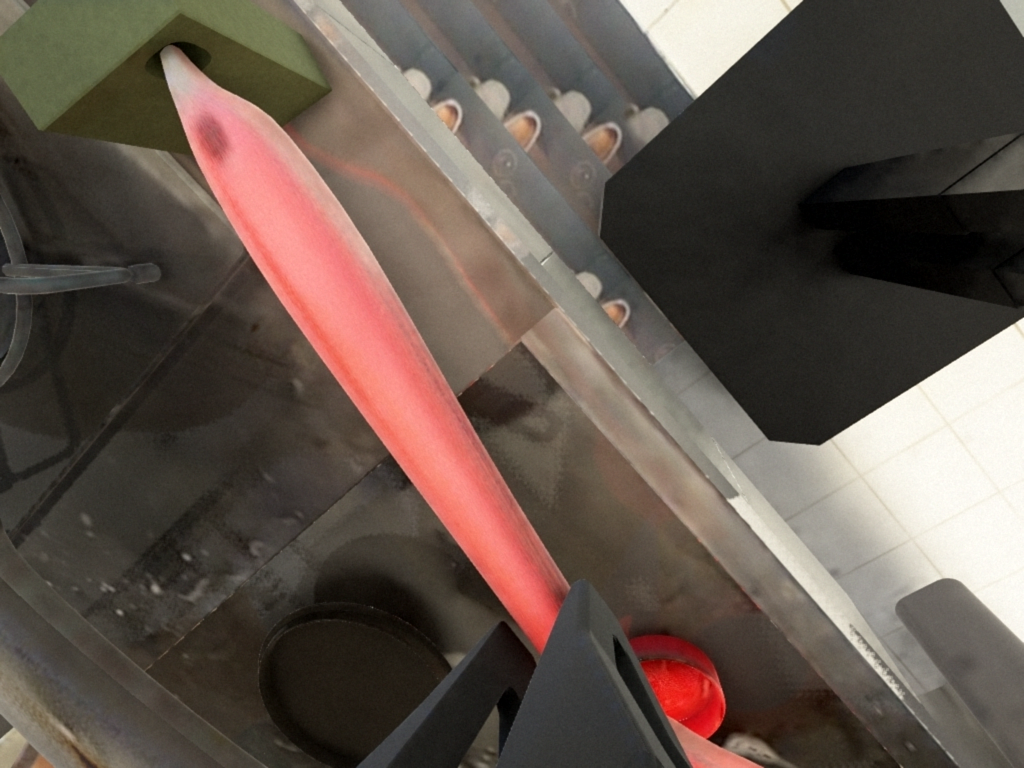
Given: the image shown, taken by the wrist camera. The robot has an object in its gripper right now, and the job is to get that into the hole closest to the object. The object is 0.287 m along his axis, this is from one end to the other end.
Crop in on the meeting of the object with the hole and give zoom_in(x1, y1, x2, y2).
zoom_in(20, 0, 300, 280)
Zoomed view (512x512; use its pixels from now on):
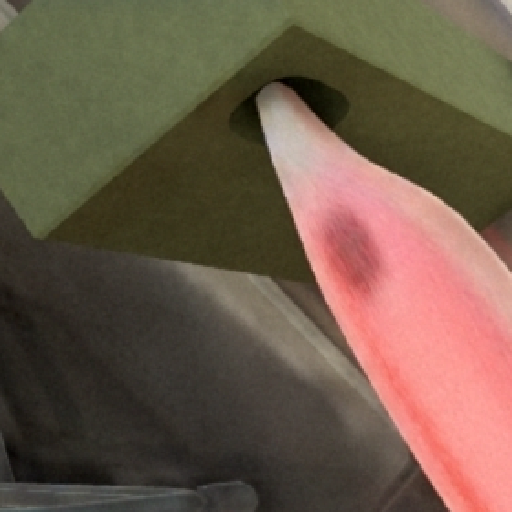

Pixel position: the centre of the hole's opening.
(291, 114)

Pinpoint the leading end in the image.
(275, 97)

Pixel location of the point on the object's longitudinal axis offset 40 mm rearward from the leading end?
(461, 374)

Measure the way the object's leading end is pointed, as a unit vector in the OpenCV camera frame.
[-0.55, -0.83, -0.06]

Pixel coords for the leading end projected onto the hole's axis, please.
(296, 123)

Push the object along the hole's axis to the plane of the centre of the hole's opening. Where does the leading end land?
(269, 88)

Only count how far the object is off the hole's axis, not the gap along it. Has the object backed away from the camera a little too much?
No

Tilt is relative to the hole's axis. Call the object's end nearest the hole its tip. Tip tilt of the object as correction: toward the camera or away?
As correction, the tip should be tilted 9° toward the camera.

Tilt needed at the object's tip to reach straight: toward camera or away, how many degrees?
Toward, 9°

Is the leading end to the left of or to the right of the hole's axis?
Left
